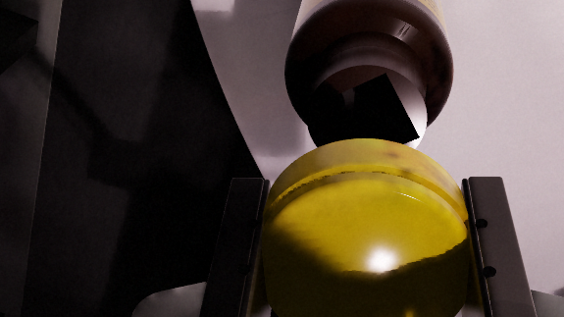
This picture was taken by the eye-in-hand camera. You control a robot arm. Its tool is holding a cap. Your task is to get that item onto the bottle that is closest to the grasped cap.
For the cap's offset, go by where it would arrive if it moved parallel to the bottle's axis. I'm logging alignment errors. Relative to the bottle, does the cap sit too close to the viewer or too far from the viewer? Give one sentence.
It sits too close to the viewer.
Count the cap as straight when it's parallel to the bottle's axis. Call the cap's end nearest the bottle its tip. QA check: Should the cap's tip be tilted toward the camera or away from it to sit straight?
The tip should be tilted 2.4° toward the camera.
